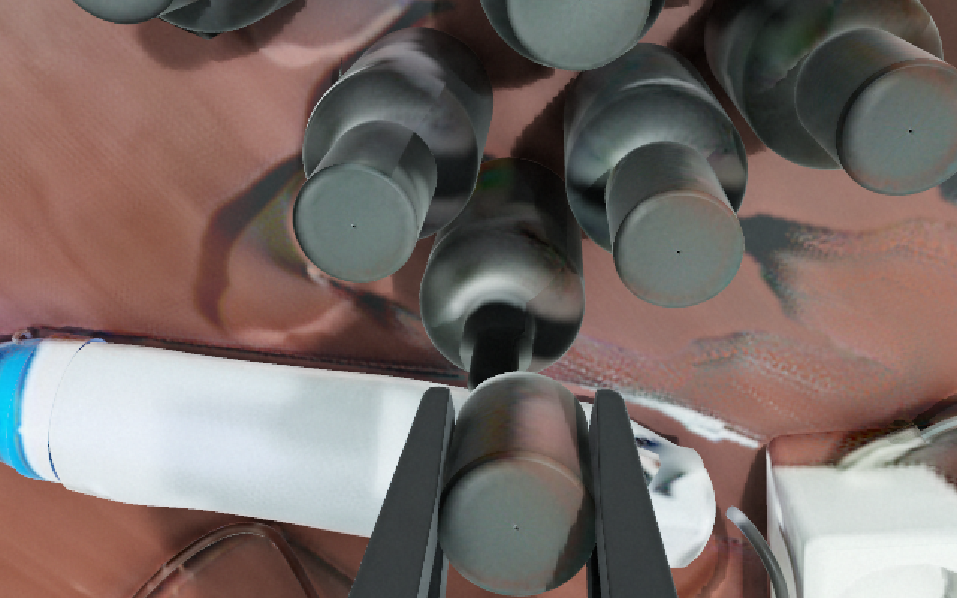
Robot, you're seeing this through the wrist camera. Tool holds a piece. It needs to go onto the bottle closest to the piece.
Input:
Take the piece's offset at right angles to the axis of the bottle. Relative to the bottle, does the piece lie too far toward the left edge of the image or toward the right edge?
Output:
It lies too far toward the right edge.
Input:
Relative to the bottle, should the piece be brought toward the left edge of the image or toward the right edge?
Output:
It should be brought toward the left edge.
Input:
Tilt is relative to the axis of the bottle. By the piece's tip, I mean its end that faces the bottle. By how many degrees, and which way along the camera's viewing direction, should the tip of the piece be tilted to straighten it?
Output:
8.9° toward the camera
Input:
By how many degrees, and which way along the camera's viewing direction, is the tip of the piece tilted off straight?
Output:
8.9° away from the camera
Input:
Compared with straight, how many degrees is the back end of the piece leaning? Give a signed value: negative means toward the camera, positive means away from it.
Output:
-8.9°
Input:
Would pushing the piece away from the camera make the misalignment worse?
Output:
No
